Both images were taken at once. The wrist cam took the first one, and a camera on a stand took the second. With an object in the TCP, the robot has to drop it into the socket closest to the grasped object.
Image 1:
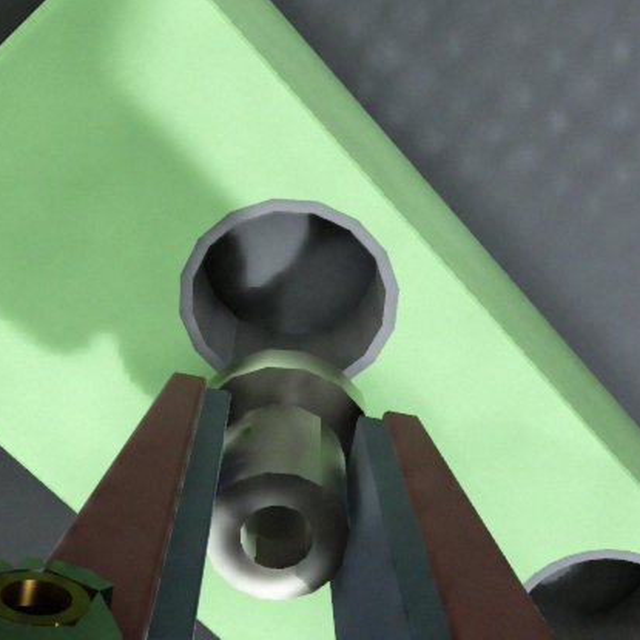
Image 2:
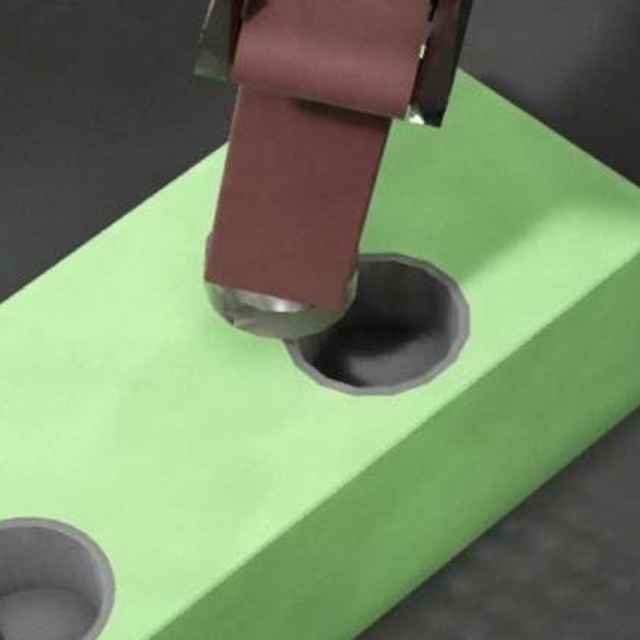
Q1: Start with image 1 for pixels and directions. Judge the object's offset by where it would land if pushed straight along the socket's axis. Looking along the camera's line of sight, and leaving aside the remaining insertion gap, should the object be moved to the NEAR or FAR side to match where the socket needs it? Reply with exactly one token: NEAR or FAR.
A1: NEAR
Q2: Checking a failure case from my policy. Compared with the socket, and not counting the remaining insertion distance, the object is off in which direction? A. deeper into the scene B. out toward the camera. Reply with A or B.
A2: A
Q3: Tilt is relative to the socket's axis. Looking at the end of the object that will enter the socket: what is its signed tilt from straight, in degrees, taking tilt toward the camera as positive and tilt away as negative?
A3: -7°
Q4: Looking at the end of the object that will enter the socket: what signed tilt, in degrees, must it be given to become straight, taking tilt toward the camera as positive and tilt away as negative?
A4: 7°
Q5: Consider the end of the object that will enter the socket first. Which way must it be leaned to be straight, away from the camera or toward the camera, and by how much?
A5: Toward the camera, 7°
